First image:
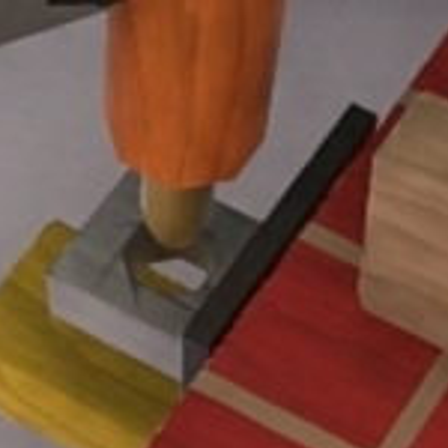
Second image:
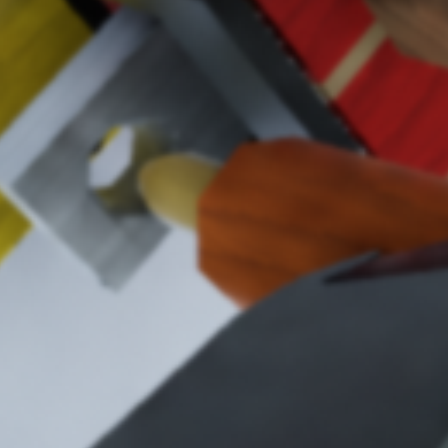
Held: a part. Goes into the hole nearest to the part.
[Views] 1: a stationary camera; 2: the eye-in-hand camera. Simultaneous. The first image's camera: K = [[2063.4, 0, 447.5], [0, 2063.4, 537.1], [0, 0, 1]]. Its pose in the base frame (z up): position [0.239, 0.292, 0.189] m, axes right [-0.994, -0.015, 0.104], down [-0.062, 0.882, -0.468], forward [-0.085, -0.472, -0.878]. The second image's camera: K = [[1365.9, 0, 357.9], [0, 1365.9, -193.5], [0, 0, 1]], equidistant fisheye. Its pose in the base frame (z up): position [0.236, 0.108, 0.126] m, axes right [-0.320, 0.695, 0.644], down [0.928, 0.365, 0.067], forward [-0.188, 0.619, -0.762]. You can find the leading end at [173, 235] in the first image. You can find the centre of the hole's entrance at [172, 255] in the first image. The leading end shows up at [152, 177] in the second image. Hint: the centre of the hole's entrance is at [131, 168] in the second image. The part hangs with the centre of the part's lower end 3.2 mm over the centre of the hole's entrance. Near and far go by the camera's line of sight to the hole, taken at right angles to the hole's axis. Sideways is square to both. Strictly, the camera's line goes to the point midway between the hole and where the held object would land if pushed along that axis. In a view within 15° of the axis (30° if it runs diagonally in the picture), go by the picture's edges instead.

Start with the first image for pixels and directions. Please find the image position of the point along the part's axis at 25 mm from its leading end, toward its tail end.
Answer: [191, 55]
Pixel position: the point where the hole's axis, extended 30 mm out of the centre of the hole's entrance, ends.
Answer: [167, 38]
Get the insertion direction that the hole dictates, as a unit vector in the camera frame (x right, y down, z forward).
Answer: [-0.10, 0.47, 0.88]
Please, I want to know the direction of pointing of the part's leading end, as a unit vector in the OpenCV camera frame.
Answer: [-0.17, 0.47, 0.87]
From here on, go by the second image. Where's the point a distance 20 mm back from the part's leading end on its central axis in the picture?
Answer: [300, 234]
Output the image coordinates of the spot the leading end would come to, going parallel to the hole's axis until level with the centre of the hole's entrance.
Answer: [133, 167]
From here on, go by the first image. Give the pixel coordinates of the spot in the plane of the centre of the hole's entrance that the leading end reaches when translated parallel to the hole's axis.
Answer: [173, 256]
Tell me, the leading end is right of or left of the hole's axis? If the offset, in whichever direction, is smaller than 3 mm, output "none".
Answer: none
